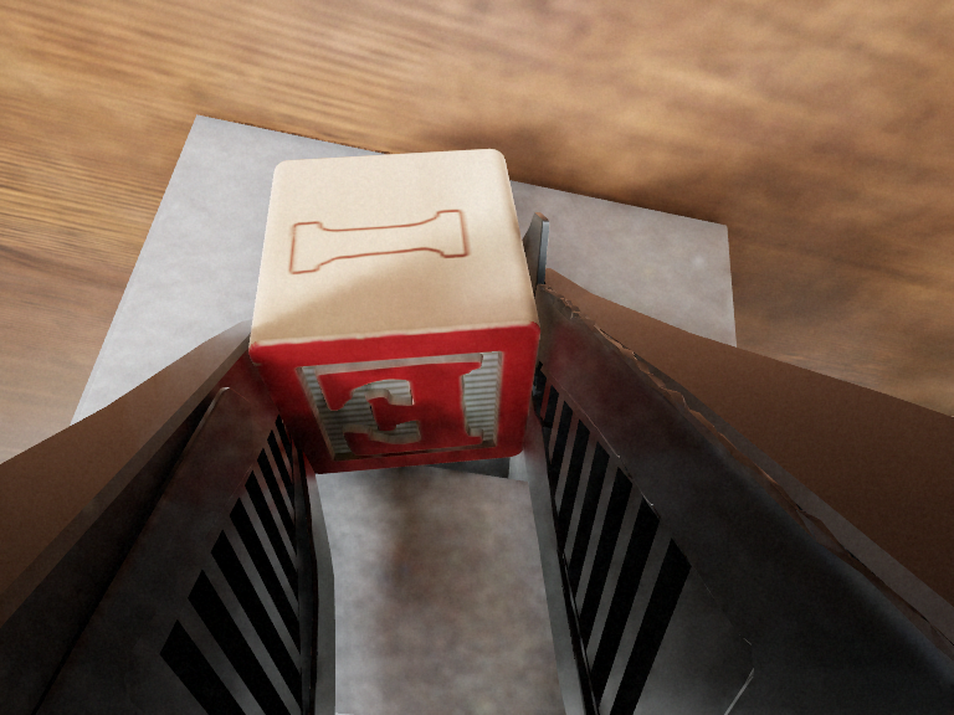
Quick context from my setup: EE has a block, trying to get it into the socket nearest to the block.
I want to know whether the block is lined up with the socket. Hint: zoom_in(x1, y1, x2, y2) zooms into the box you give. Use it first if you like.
zoom_in(210, 120, 680, 590)
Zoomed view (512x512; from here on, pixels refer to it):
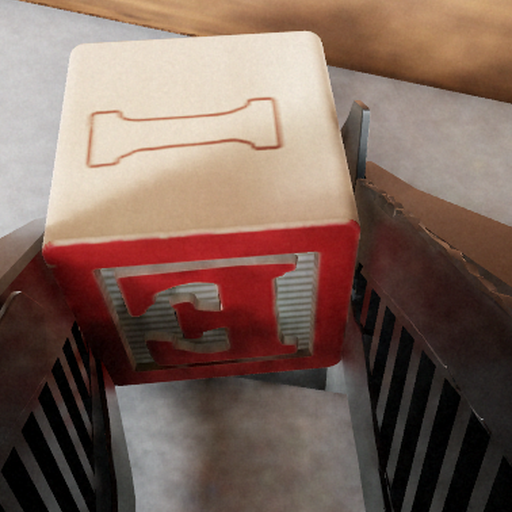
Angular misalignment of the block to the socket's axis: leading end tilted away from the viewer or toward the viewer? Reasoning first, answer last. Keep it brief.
Leading end at (220, 281)
20 mm back along its center line: (207, 185)
If it were straight, that would be at (234, 216)
The difference has a component of 25.8 px away from the viewer
At about 7.62 px/mm, that's 25.8 / 7.62 = 3.4 mm
Its back end leans asin(3.4 / 20) = 10° that way, so its leading end points toward the viewer
So: Toward
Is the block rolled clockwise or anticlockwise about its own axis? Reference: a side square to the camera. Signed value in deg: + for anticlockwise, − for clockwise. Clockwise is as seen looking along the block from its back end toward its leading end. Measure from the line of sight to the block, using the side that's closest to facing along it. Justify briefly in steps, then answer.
Across its leading end, its midline runs from (113, 290) to (325, 273)
Square to the camera, that would run from (113, 296) to (324, 267)
So it's rolled about 4° clockwise
So: -4
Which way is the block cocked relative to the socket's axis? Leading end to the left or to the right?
Right
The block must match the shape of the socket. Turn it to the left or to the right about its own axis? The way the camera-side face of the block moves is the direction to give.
Left
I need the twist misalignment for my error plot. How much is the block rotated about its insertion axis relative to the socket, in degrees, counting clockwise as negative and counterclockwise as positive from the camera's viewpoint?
11°
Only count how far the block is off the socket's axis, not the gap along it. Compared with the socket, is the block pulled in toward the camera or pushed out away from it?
Pulled in
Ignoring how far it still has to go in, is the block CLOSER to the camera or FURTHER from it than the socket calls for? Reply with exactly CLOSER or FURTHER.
CLOSER
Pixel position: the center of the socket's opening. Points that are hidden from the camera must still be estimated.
(254, 275)
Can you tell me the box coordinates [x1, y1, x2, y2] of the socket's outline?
[126, 168, 362, 394]
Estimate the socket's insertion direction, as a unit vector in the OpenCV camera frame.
[-0.17, 0.40, 0.90]
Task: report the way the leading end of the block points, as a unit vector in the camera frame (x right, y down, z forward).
[-0.01, 0.59, 0.81]
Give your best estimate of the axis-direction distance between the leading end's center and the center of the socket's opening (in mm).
6.3 mm
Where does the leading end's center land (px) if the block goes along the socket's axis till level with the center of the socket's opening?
(217, 297)
